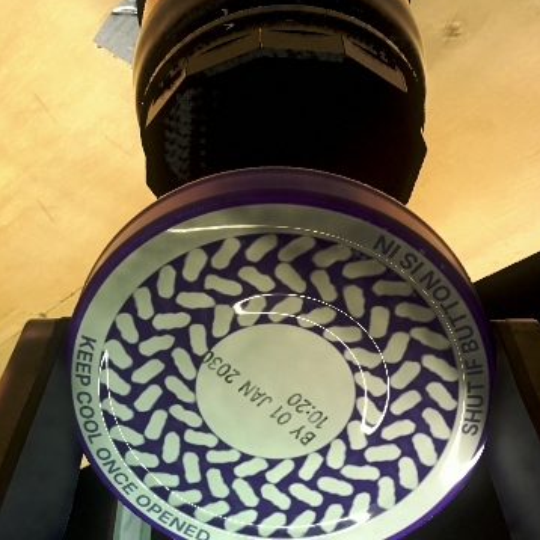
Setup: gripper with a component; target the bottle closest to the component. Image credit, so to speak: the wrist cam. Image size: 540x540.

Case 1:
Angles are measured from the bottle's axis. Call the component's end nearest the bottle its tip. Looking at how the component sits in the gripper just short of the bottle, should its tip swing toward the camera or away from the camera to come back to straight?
Its tip should swing 26° toward the camera.
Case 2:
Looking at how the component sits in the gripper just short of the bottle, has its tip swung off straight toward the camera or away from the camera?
Its tip has swung 26° away from the camera.
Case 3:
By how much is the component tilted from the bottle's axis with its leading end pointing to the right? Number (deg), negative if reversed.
+1
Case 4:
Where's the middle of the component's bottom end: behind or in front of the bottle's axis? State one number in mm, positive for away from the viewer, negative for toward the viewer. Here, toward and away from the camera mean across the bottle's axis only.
0
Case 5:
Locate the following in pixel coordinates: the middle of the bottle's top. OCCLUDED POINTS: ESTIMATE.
(281, 167)
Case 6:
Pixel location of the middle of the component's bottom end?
(274, 362)
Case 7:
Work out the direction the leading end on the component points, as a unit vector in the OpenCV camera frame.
[0.08, -0.30, 0.95]
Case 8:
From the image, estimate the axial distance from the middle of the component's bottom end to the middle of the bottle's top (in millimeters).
47 mm
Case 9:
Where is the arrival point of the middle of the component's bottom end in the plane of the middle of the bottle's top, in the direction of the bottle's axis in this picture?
(268, 169)
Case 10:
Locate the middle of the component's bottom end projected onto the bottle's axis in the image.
(292, 361)
